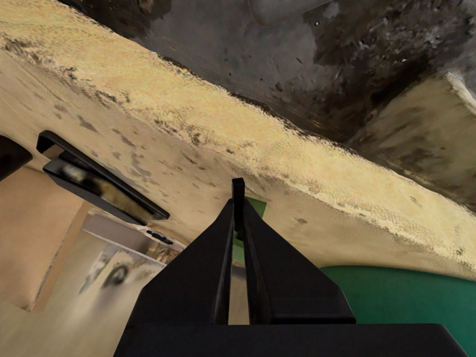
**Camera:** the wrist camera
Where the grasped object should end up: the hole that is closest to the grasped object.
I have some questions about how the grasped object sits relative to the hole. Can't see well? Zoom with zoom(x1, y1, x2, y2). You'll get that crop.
zoom(190, 180, 290, 280)
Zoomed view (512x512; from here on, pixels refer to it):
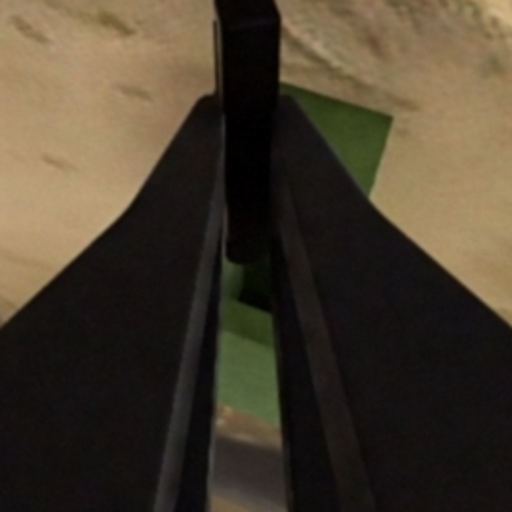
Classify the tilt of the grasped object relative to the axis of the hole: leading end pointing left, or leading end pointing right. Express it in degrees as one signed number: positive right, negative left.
+1
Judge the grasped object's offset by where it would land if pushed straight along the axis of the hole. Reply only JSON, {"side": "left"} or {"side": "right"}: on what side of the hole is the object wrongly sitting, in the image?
{"side": "left"}
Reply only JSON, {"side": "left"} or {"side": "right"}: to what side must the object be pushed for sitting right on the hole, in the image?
{"side": "right"}
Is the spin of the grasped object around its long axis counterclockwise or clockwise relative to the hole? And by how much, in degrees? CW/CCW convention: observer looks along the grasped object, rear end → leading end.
33° counterclockwise
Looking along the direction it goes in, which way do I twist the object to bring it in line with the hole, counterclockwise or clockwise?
Twist it 33° clockwise.
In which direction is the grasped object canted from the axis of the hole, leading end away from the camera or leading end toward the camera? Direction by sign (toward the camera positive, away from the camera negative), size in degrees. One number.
+12
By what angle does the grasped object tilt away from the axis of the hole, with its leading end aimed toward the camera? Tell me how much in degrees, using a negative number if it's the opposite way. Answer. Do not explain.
+12
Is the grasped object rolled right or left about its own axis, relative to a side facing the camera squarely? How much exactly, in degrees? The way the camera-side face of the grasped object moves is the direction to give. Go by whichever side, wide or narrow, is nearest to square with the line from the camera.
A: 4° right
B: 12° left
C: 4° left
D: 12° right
D
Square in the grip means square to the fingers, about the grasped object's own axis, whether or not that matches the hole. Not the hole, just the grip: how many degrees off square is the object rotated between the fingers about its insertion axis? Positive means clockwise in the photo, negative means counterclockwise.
-12°
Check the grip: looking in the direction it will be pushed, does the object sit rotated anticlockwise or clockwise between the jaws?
It sits rotated anticlockwise between the jaws.
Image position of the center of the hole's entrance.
(266,272)
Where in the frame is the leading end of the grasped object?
(247,245)
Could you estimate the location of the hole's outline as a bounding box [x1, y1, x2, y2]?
[216, 226, 315, 322]
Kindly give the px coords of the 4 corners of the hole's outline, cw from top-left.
(242,226), (315,252), (292,322), (216,293)
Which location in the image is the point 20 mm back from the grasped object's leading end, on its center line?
(247,156)
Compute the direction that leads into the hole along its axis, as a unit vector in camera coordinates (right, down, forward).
[0.00, 0.61, 0.79]
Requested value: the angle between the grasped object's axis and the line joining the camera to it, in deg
34
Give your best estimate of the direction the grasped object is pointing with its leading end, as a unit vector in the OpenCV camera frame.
[0.00, 0.76, 0.65]
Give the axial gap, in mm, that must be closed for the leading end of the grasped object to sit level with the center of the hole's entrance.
12 mm
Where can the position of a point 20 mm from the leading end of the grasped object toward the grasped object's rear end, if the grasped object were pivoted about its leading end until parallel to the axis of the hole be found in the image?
(248,185)
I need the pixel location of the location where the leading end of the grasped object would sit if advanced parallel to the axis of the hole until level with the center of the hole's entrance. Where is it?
(247,274)
